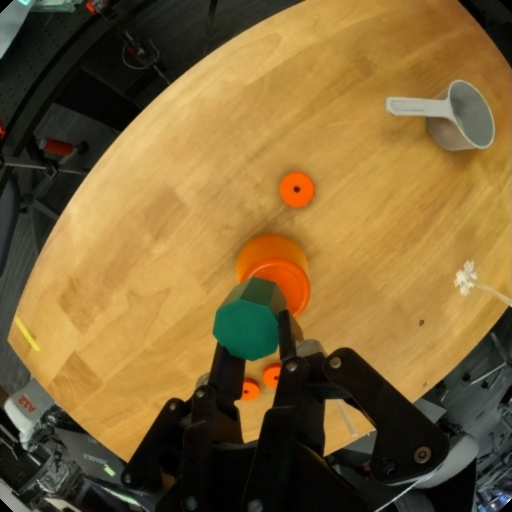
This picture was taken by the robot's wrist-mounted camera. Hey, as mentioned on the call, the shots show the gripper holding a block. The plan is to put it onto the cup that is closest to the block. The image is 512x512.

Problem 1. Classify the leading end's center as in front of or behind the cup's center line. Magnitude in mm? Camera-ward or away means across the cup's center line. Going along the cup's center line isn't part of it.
In front, 2 mm

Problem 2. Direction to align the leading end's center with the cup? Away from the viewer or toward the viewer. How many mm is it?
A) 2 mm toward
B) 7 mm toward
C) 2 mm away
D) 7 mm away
C

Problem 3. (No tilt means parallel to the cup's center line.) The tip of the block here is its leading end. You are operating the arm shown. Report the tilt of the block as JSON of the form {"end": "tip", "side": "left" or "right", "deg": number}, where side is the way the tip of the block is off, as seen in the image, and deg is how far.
{"end": "tip", "side": "right", "deg": 8}

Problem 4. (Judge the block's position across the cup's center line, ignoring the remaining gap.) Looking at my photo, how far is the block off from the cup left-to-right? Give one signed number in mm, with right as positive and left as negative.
-12 mm

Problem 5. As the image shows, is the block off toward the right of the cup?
No

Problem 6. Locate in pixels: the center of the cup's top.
x=275, y=295

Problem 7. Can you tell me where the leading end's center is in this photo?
x=258, y=303

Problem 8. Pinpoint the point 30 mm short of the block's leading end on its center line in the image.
x=249, y=325

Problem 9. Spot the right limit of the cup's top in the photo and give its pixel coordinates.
x=308, y=293

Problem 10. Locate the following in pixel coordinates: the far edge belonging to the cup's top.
x=275, y=325

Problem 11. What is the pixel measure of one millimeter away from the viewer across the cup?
1.2

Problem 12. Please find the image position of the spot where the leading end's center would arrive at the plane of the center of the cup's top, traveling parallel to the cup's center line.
x=259, y=292

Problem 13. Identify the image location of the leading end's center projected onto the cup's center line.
x=276, y=306

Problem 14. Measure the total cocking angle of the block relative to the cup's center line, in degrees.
8 deg
